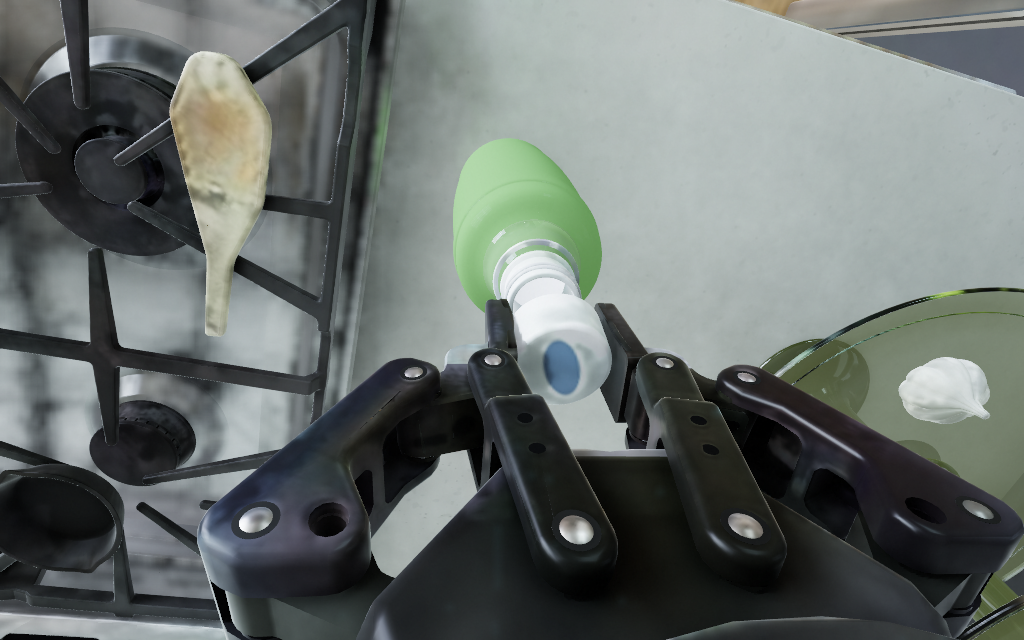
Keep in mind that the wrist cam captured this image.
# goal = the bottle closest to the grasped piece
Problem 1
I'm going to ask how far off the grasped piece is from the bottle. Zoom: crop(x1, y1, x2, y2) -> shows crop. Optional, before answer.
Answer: crop(450, 230, 650, 430)
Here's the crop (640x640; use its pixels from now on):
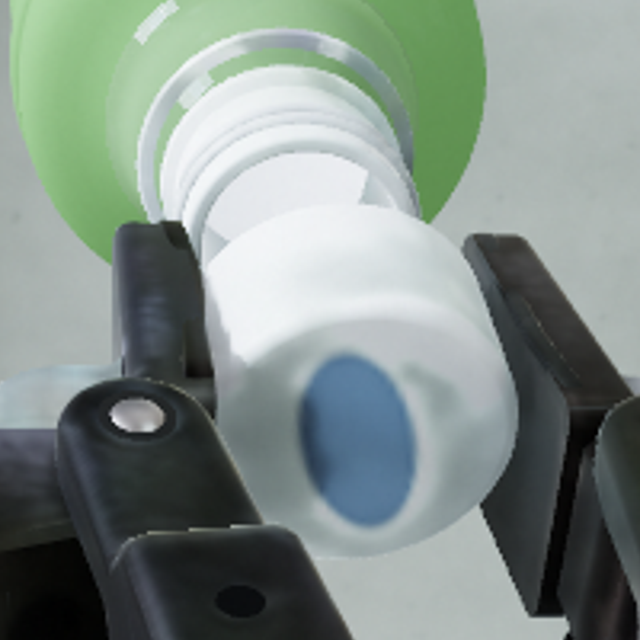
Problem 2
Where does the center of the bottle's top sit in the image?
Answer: (302, 248)
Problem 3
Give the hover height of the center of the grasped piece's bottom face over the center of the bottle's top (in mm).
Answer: 21 mm
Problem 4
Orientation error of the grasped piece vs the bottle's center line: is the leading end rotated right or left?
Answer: Right
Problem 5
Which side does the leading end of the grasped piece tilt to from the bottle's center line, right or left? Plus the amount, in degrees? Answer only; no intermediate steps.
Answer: Right, 2.4°
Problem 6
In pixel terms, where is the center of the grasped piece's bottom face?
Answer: (331, 334)
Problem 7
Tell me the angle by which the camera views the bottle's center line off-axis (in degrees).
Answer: 25.7°
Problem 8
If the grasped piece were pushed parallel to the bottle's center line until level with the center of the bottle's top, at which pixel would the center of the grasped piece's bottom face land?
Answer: (302, 246)
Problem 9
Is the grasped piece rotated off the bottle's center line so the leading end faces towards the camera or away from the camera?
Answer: Towards
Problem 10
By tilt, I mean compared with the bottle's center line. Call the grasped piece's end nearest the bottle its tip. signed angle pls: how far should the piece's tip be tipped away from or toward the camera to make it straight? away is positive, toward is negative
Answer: +7.3°
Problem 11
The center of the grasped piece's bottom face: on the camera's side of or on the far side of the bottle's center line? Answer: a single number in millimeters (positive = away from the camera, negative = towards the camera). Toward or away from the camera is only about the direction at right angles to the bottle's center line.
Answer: 0
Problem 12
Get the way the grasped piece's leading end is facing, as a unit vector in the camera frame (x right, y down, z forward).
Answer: [-0.08, -0.55, 0.83]
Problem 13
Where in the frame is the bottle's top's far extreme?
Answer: (335, 347)
